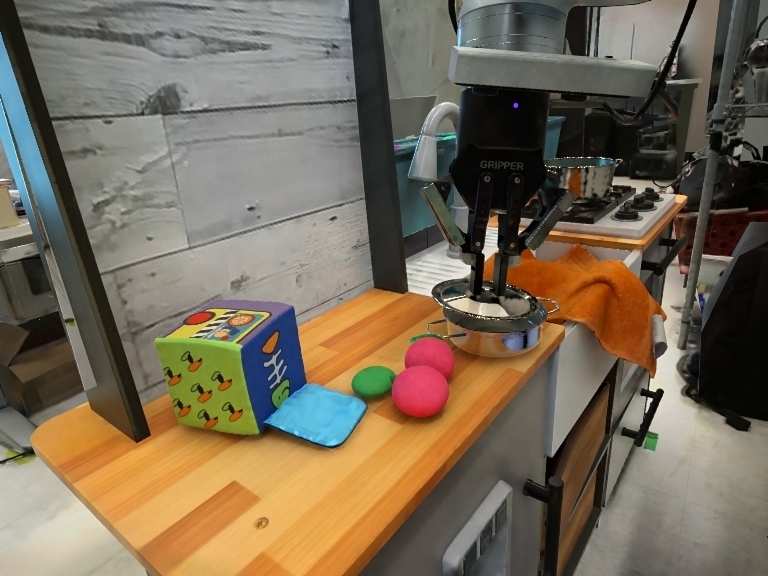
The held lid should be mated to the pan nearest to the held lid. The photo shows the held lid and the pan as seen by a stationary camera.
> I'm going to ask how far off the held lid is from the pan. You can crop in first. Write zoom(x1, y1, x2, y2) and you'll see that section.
zoom(340, 150, 610, 420)
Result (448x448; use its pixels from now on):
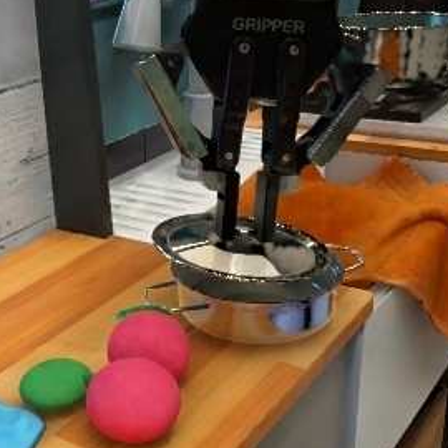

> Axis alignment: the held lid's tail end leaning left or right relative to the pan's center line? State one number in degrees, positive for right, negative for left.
7

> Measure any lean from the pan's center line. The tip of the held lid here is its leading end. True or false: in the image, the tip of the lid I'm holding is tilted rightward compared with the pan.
False

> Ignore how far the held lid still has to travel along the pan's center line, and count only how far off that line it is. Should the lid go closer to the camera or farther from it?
Farther
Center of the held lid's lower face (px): [239, 248]
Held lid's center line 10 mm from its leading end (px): [241, 231]
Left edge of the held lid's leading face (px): [152, 236]
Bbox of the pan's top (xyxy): [170, 233, 344, 303]
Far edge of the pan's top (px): [255, 233]
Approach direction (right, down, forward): [0.07, 0.93, 0.36]
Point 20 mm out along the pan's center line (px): [256, 233]
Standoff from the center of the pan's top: 1.79 cm
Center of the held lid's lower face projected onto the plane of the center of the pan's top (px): [239, 277]
